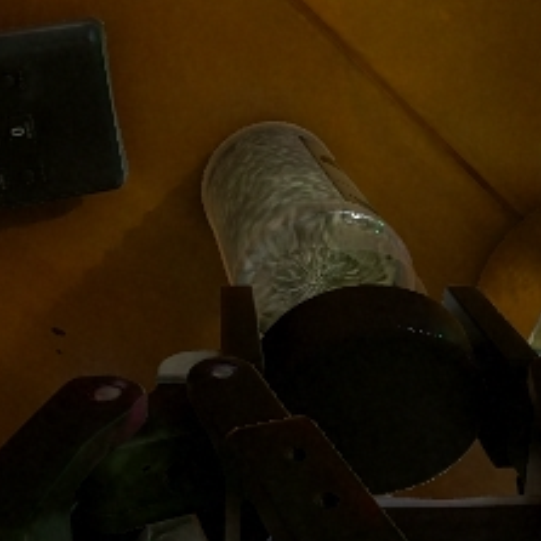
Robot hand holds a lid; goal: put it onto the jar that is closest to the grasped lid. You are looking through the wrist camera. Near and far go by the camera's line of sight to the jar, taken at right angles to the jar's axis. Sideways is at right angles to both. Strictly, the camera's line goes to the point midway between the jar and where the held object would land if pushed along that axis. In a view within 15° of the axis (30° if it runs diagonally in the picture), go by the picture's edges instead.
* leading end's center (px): x=360, y=372
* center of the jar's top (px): x=328, y=297
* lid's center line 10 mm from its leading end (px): x=368, y=408
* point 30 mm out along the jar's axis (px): x=367, y=371
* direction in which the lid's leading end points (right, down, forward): [-0.03, -0.50, 0.87]
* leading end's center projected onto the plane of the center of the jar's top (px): x=322, y=300
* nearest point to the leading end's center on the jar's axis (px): x=366, y=369
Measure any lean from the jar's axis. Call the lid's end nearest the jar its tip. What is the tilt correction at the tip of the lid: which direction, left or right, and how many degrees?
Left, 10°
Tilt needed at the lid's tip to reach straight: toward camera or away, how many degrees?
Away, 3°
